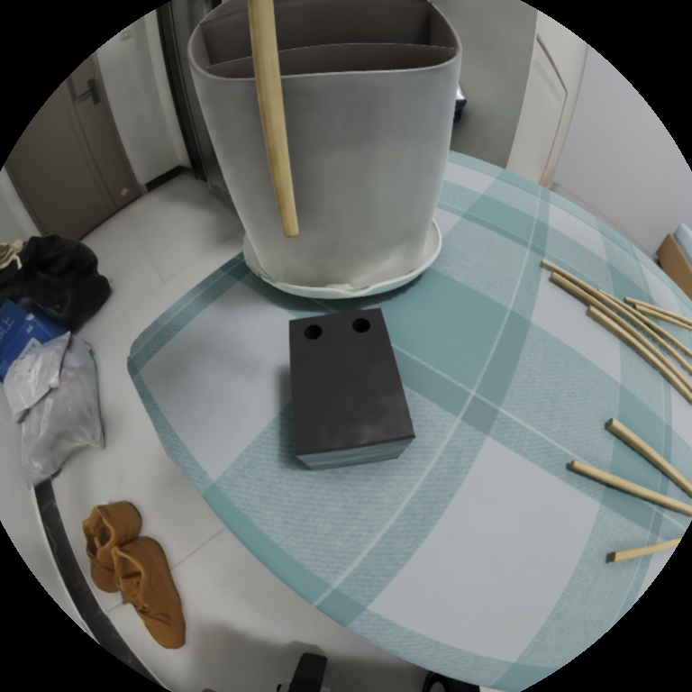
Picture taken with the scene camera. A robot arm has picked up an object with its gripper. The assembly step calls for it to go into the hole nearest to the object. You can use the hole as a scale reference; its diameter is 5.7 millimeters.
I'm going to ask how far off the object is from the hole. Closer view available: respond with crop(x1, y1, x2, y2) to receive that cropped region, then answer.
crop(190, 70, 480, 360)
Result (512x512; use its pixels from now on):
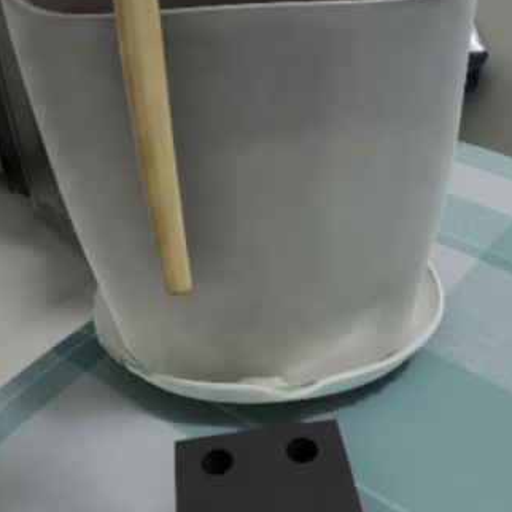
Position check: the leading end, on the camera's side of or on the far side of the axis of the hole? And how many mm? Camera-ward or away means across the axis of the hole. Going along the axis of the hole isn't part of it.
1.6 mm to the far side
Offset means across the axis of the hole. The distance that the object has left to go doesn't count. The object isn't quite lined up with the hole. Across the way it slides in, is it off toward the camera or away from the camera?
away
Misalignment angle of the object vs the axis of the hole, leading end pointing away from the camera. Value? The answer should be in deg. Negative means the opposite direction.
-12.4
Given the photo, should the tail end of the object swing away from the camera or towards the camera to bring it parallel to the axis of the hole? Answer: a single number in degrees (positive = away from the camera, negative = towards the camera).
-12.4
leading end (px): [179, 294]
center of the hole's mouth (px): [216, 461]
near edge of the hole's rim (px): [220, 474]
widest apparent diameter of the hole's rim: 33 px
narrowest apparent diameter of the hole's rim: 26 px
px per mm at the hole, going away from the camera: 4.5
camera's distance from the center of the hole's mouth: 8.3 cm
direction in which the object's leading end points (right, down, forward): [0.07, 0.72, 0.70]
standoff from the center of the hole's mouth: 33.6 mm
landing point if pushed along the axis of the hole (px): [214, 455]
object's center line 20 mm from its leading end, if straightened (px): [150, 143]
